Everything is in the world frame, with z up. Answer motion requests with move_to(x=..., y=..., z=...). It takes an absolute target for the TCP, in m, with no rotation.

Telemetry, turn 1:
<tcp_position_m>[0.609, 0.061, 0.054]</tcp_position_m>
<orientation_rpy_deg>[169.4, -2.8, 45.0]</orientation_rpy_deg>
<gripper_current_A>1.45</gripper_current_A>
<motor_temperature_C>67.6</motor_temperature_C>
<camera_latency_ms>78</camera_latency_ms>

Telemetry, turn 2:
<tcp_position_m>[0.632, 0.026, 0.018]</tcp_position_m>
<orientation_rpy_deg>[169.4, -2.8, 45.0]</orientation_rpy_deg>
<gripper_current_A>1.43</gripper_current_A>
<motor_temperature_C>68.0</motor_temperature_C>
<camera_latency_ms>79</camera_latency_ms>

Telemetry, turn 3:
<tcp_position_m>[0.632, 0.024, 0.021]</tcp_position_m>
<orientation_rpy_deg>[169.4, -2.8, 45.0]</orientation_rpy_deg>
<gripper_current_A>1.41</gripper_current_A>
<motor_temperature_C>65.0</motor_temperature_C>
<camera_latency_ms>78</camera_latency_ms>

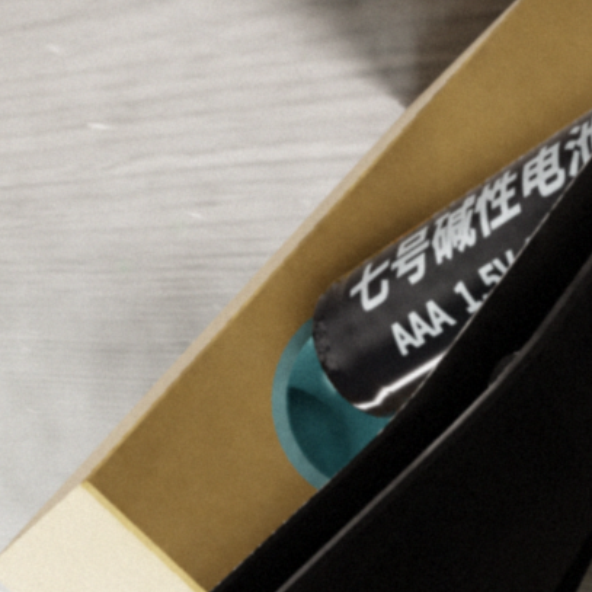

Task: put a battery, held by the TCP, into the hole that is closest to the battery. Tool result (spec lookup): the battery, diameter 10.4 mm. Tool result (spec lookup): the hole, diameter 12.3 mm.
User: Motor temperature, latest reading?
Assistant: 65.0 C
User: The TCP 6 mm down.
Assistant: move_to(x=0.632, y=0.024, z=0.015)
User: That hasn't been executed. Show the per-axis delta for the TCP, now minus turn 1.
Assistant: [0.023, -0.037, -0.033]
